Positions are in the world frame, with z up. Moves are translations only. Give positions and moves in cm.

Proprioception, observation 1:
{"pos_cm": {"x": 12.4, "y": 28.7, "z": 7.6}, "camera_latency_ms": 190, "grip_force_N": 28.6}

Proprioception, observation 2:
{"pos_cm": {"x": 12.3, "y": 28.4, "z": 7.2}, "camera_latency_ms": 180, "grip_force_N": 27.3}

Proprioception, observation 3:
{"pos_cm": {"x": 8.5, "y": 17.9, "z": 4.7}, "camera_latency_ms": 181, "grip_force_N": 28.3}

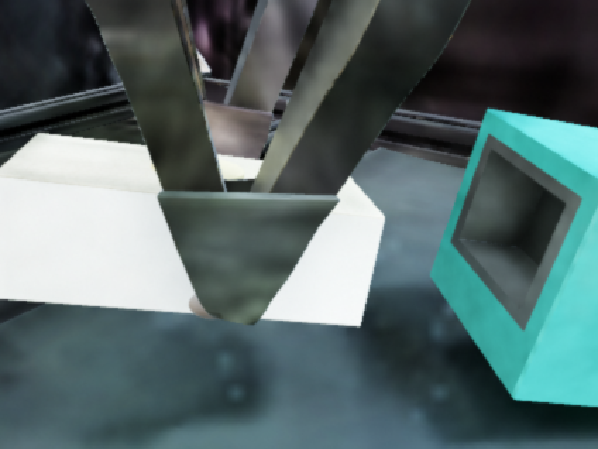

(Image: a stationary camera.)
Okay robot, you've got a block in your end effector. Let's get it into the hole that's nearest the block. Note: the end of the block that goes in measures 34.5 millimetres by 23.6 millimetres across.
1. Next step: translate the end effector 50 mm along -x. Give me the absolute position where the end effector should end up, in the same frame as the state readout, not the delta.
{"x": 3.5, "y": 17.9, "z": 4.7}
